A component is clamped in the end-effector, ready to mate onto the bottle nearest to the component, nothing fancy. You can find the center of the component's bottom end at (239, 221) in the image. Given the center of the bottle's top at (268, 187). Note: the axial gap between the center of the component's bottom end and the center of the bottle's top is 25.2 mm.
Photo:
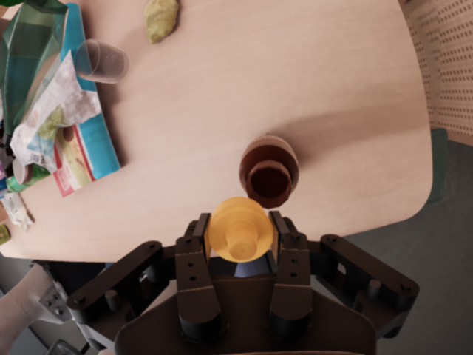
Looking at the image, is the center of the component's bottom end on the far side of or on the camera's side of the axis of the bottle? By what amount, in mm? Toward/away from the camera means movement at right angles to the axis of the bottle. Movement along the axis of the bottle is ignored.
Far side, 20.5 mm
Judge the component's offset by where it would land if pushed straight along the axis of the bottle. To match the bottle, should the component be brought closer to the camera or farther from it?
Closer
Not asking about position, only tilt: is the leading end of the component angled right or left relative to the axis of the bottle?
Left
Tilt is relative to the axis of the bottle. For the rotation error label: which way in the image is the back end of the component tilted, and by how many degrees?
Right, 11°
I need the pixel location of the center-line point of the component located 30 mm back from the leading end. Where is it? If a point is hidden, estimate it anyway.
(239, 245)
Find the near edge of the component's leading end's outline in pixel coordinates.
(245, 196)
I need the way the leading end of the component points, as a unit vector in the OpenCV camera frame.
[-0.01, -0.30, 0.95]
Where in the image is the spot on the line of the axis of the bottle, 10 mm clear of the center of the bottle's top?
(267, 192)
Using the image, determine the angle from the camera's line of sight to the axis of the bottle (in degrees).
20°
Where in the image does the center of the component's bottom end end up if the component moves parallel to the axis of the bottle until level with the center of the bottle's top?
(244, 206)
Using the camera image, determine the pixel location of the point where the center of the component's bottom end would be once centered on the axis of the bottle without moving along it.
(266, 200)
